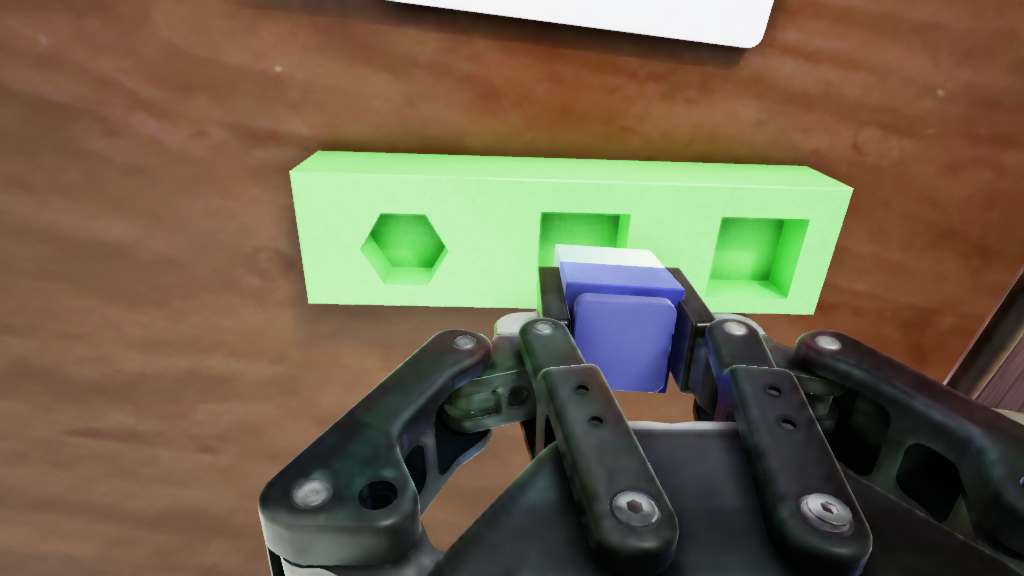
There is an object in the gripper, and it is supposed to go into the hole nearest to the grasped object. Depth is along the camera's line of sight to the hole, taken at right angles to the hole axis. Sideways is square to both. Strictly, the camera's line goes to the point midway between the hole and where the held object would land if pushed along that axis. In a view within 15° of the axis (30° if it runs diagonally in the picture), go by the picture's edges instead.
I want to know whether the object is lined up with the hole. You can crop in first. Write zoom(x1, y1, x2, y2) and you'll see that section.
zoom(470, 120, 750, 400)
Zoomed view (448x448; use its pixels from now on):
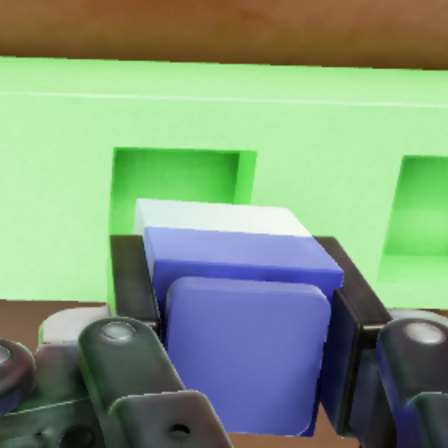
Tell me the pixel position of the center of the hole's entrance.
[179, 215]
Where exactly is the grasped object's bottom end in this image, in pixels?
[203, 274]
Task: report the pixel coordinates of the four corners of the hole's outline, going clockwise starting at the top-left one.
[113, 146], [257, 150], [239, 279], [105, 276]
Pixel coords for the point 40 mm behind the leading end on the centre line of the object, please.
[238, 354]
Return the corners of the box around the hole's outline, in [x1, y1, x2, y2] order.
[105, 146, 257, 279]
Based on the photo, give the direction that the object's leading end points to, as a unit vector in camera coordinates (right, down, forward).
[0.00, -0.34, 0.94]
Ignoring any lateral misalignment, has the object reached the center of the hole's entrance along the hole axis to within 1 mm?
No
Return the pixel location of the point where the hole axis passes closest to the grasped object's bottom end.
[199, 274]
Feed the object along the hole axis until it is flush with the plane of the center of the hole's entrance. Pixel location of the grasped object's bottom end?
[182, 215]
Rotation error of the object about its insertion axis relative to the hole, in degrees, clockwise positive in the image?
+2
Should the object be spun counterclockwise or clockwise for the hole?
Counterclockwise
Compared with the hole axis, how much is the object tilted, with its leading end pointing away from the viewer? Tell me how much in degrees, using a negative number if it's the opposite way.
6
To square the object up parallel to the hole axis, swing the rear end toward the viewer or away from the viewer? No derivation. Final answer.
Away
